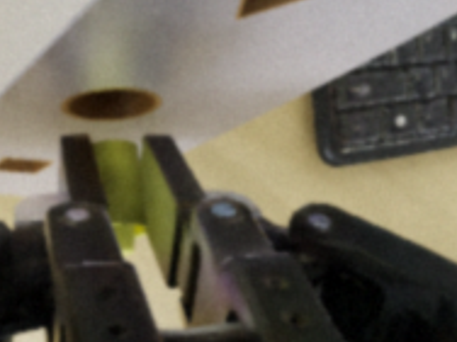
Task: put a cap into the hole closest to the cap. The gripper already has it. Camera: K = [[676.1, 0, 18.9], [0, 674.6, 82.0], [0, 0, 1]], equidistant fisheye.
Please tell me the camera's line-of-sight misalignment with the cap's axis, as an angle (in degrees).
69

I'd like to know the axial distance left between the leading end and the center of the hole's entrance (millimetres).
7

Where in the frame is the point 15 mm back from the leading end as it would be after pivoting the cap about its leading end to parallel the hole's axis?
(113, 205)

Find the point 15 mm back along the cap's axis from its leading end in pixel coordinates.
(114, 204)

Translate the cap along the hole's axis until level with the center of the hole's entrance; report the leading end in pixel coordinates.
(109, 124)

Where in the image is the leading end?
(110, 149)

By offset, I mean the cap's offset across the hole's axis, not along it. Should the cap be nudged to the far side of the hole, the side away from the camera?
No

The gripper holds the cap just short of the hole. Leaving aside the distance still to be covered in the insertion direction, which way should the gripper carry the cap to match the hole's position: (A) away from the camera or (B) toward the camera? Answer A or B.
B

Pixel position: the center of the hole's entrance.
(111, 105)

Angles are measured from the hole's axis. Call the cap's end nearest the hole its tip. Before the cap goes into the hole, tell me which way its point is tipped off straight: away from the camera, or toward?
Away

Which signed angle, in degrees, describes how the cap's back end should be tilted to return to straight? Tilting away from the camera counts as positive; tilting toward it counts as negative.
+5°

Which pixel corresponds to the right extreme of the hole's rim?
(155, 102)
